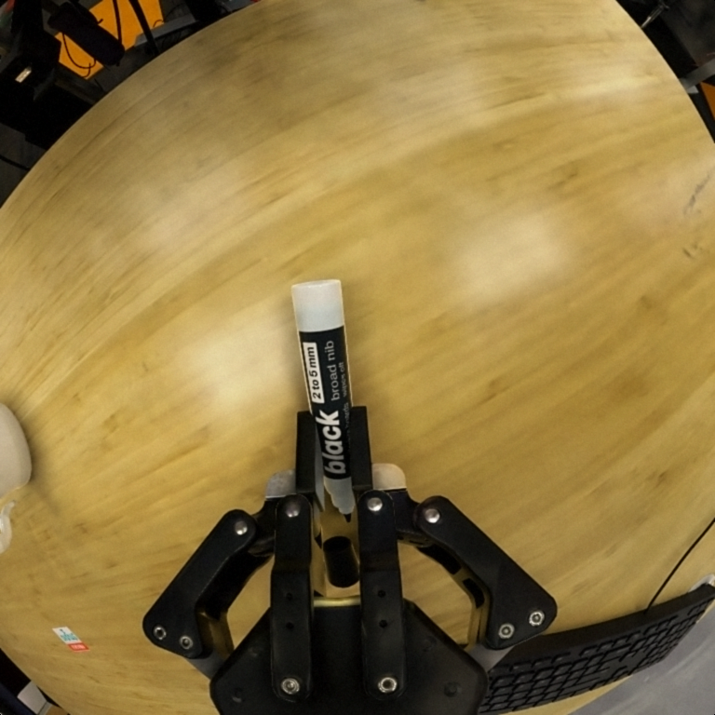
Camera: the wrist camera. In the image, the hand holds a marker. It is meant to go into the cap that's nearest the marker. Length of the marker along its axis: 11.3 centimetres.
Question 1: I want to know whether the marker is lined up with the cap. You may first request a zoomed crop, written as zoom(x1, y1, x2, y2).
zoom(300, 440, 430, 570)
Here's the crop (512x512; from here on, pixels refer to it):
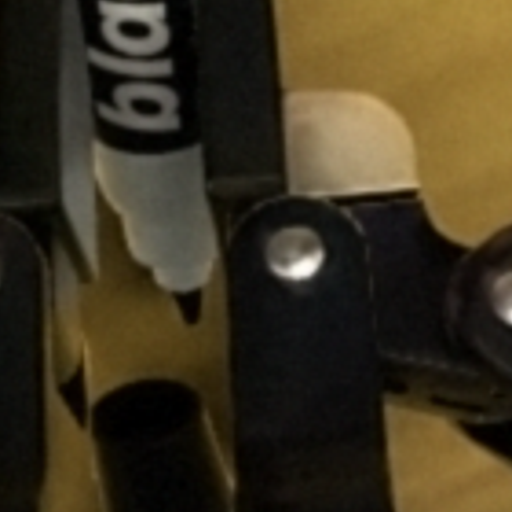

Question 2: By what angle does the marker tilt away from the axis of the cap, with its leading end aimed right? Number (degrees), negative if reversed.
-2

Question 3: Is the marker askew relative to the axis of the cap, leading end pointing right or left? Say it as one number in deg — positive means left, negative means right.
2

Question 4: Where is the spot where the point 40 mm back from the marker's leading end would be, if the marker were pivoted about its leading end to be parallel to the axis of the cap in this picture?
(131, 29)

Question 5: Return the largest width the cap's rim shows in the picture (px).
100 px

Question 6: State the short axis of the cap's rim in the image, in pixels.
58 px

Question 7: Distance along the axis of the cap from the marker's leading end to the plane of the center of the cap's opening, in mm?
14 mm

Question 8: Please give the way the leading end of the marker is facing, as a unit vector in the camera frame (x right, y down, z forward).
[0.09, 0.95, 0.30]

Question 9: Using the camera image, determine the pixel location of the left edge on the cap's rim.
(95, 421)

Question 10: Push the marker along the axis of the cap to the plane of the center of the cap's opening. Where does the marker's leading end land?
(208, 400)

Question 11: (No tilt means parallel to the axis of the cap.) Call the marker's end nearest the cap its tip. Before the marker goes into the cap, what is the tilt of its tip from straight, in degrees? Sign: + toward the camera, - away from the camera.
-11°

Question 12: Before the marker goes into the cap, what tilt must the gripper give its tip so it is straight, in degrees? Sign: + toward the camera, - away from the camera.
+11°

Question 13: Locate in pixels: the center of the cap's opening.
(144, 412)

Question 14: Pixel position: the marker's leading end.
(190, 317)

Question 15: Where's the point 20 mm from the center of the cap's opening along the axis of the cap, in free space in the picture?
(114, 287)

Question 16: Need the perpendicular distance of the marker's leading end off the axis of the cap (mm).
8 mm
